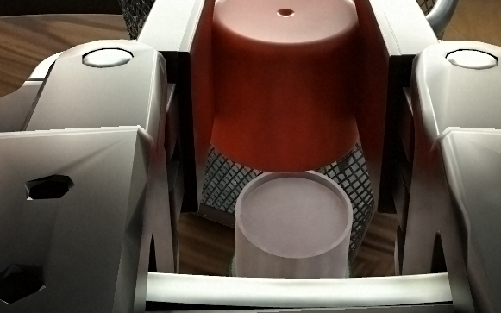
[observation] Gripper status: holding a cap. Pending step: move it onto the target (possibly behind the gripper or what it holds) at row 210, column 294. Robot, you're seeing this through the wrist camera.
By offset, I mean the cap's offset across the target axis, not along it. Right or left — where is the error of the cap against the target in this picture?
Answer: Left
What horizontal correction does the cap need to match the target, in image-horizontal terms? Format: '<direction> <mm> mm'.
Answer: right 2.9 mm
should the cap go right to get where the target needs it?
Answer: yes
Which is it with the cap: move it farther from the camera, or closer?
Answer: Move it farther from the camera, 3.8 mm.
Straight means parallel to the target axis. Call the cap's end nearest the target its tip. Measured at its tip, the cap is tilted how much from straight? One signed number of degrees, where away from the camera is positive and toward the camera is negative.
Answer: -8°
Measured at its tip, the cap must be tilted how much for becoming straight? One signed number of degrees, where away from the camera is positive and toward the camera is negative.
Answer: +8°
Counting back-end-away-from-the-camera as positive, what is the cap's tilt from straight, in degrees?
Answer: 8 degrees
